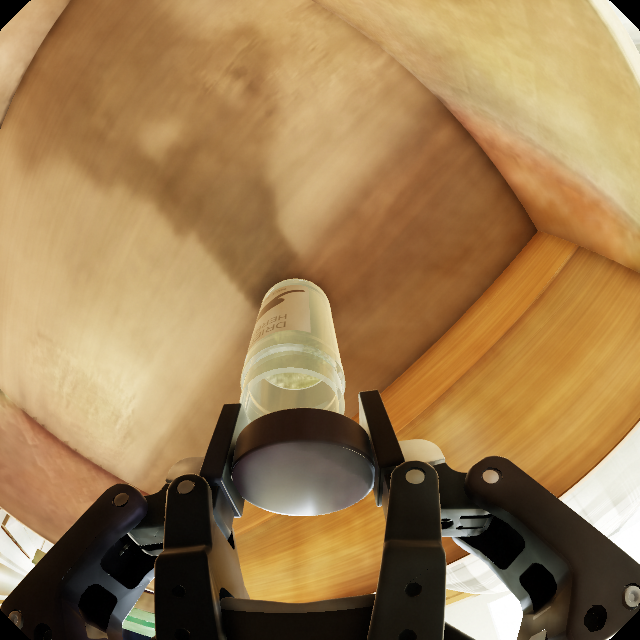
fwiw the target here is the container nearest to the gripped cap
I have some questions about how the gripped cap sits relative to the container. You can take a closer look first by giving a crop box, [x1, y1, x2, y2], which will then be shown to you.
[220, 330, 440, 550]
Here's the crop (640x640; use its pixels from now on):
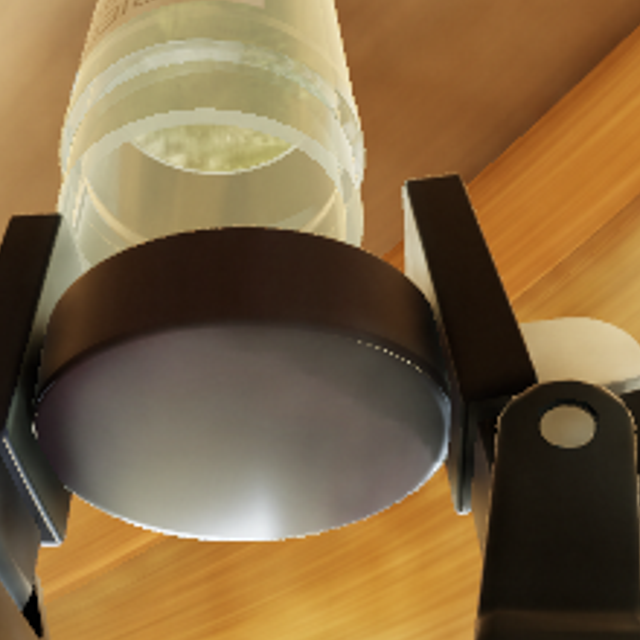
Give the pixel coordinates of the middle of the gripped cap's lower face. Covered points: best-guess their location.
x=243, y=364
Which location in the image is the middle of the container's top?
x=210, y=233
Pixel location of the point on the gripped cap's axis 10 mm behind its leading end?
x=245, y=438
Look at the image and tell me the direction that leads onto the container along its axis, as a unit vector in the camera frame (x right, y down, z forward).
[-0.06, -0.45, 0.89]
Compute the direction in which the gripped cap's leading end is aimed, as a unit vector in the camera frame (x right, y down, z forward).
[-0.06, -0.45, 0.89]
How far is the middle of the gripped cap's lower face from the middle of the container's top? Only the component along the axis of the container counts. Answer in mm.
19 mm
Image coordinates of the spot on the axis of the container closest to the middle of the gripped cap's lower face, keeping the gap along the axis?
x=209, y=349
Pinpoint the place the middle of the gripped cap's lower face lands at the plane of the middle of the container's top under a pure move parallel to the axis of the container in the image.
x=240, y=249
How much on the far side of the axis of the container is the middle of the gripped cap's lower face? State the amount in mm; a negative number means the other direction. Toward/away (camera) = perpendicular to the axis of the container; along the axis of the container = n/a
3
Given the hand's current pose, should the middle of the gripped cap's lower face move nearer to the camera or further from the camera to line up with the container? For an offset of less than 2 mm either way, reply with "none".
nearer
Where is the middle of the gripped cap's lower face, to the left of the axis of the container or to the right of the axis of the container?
right
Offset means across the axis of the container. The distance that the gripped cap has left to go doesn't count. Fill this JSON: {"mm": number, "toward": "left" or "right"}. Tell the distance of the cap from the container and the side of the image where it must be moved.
{"mm": 4, "toward": "left"}
